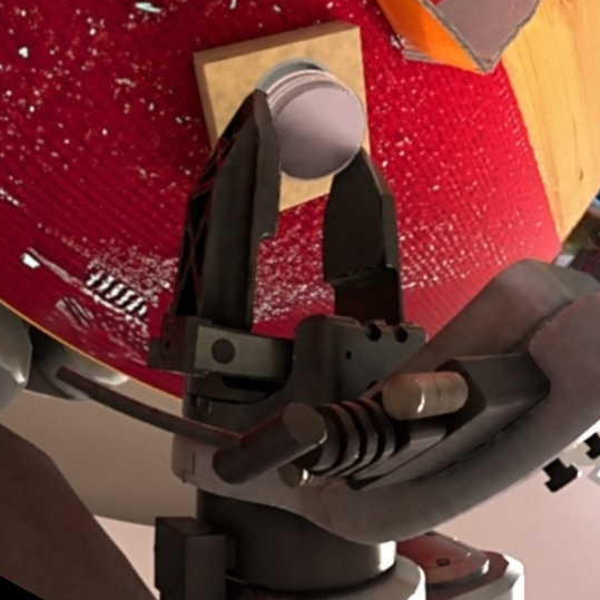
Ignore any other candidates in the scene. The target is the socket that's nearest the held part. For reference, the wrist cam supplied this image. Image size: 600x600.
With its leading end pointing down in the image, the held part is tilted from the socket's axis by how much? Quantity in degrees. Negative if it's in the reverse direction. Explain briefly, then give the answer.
Leading end at x=303, y=119
10 mm back along its center line: x=314, y=131
If it were straight, that would be at x=316, y=128
The difference has a component of 2.0 px down in the image
At about 2.68 px/mm, that's 2.0 / 2.68 = 0.7 mm
Its back end leans asin(0.7 / 10) = 4° that way, so its leading end points up in the image
Answer: -4
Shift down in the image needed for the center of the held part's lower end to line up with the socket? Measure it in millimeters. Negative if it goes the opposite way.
+9.0
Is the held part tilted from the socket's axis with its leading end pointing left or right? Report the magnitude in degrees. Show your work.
Leading end at x=303, y=119
10 mm back along its center line: x=314, y=131
If it were straight, that would be at x=316, y=128
The difference has a component of 2.0 px left
At about 2.67 px/mm, that's 2.0 / 2.67 = 0.7 mm
Its back end leans asin(0.7 / 10) = 4° that way, so its leading end points right
Answer: right, 4°
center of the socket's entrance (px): x=296, y=106
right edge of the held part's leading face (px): x=350, y=111
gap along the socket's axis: 36.1 mm
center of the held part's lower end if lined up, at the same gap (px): x=336, y=134
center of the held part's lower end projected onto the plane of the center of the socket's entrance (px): x=267, y=91
